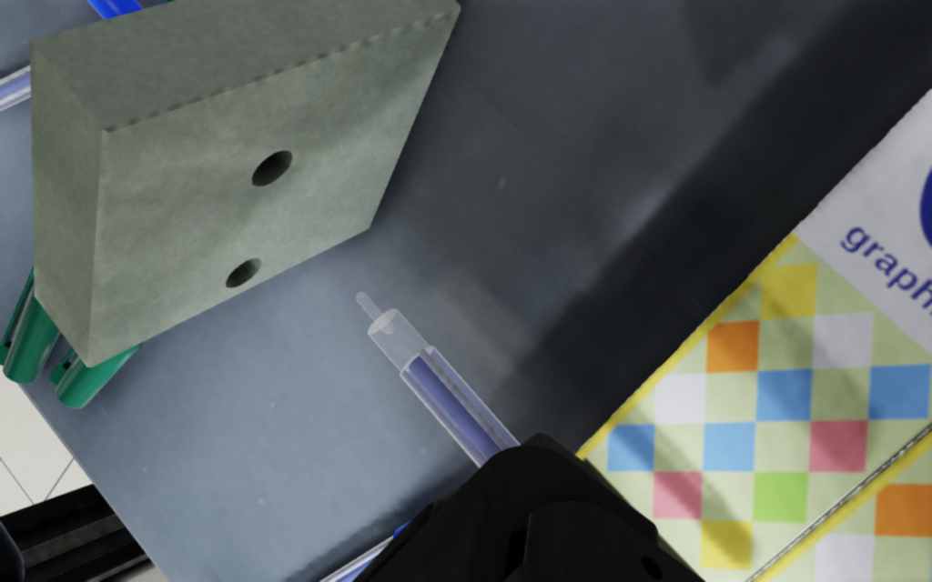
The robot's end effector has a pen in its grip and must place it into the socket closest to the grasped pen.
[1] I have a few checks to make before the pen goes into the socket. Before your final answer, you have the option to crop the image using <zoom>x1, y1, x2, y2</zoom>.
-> <zoom>170, 40, 570, 440</zoom>
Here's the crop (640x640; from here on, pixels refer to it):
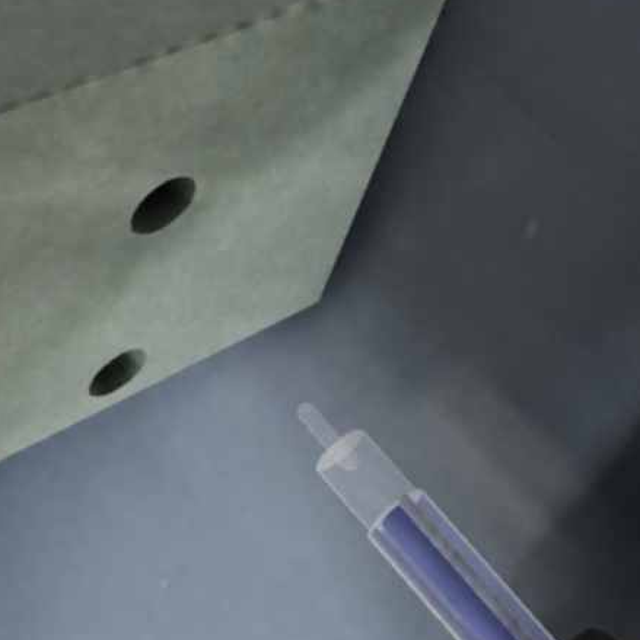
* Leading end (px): (301, 405)
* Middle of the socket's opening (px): (163, 205)
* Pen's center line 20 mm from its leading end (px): (403, 522)
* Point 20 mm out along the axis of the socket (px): (256, 313)
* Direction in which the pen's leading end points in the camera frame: [-0.65, -0.71, 0.25]
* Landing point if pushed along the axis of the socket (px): (143, 221)
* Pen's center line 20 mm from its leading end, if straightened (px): (402, 523)

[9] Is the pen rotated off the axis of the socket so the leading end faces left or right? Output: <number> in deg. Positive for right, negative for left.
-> -1
